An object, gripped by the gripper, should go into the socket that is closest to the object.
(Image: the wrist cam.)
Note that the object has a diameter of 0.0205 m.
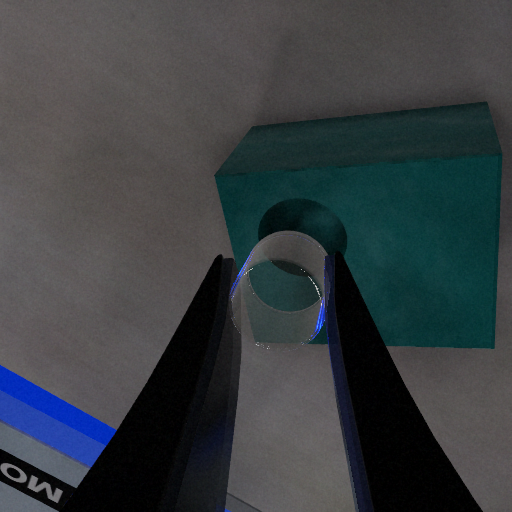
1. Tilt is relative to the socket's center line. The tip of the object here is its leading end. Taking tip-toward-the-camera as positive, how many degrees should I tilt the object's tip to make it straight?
20 degrees
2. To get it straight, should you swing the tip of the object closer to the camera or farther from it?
closer
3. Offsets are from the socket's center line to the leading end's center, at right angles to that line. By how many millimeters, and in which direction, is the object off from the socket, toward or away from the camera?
6.1 mm away from the camera
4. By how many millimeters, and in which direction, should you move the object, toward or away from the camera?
6.1 mm toward the camera
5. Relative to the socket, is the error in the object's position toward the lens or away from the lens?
Away from the lens
